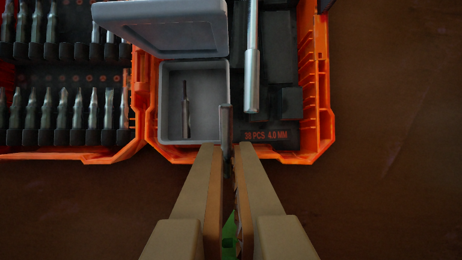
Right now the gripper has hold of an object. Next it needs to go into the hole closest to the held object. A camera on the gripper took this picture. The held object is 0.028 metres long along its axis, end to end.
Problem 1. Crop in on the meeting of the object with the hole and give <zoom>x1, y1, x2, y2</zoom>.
<zoom>140, 20, 380, 260</zoom>
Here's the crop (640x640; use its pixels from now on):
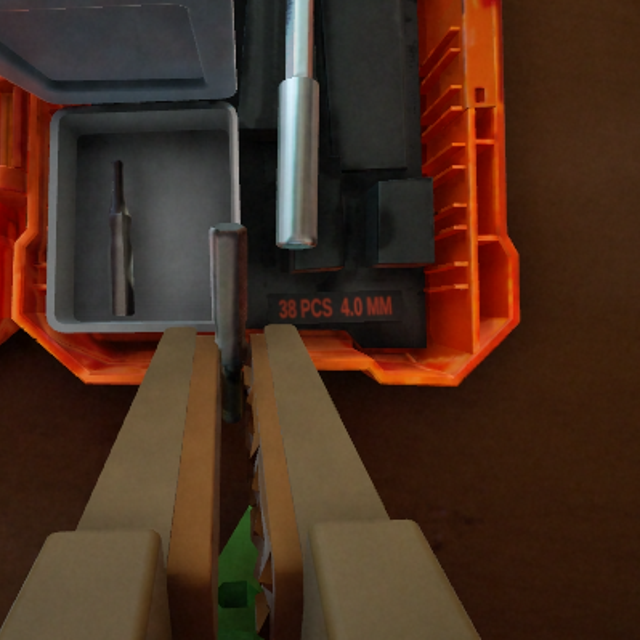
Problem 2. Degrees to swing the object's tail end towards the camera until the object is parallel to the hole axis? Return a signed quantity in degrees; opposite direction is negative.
-26
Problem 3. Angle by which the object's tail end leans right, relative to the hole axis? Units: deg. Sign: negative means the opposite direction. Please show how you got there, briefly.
Leading end at (232, 418)
20 mm back along its center line: (229, 289)
If it were straight, that would be at (226, 278)
The difference has a component of 1.9 px right
At about 7.46 px/mm, that's 1.9 / 7.46 = 0.3 mm
Its tail end leans asin(0.3 / 20) = 1° that way, so its leading end points left
Answer: 1
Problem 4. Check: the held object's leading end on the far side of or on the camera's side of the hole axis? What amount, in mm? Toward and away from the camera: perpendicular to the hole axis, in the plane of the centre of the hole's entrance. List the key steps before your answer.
Leading end at (232, 418), hole at (235, 594)
Gap along the axis ≈ 19.2 mm
Pushed straight in, it lands at (237, 556)
Its miss has a component of 37.2 px away from the camera
Scale that way ≈ 4.37 px/mm
Offset = 37.2 / 4.37 = 8.5 mm
Answer: 8.5 mm to the far side
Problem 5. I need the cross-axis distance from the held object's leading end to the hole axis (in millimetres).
8.5
